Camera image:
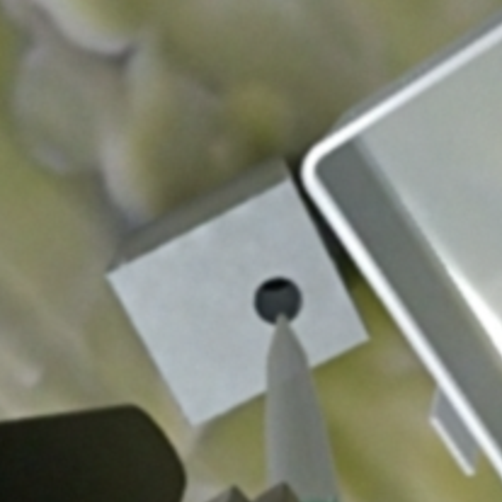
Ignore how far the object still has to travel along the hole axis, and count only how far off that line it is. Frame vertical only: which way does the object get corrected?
Toward the top
